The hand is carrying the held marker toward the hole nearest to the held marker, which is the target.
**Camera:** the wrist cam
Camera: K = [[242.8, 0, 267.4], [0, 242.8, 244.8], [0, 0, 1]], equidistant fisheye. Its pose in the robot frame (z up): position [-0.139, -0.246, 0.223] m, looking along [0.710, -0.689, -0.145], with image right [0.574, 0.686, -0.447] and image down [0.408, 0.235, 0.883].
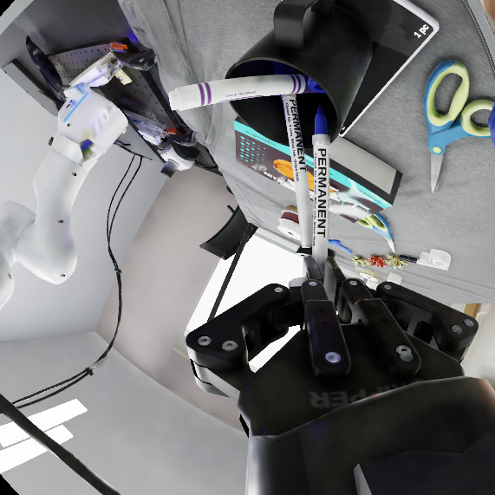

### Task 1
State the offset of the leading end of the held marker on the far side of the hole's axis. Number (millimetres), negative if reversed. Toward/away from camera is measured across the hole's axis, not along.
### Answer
2.4
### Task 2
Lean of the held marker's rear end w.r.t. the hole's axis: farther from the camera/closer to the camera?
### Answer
closer
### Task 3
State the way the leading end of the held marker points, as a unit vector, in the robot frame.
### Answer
[-0.54, -0.10, -0.84]
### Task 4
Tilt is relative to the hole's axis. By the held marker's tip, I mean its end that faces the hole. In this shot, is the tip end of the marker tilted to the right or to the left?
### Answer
It's tilted to the left.
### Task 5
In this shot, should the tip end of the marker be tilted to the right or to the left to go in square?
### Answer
It should be tilted to the right.
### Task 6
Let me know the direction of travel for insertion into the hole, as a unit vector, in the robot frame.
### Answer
[-0.51, 0.00, -0.86]
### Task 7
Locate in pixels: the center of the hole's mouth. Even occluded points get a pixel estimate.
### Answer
(321, 87)
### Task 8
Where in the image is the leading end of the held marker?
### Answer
(320, 105)
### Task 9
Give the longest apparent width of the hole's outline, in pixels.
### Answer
14 px
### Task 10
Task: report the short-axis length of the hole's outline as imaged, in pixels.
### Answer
5 px
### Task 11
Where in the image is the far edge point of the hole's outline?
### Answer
(321, 90)
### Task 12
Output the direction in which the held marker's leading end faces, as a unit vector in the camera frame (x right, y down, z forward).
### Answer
[0.00, -0.98, -0.19]
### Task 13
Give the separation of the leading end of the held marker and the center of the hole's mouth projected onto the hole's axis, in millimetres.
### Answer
12.9 mm
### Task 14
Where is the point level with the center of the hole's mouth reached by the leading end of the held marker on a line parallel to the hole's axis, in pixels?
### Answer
(321, 88)
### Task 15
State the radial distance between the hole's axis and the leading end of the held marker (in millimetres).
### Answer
2.4 mm
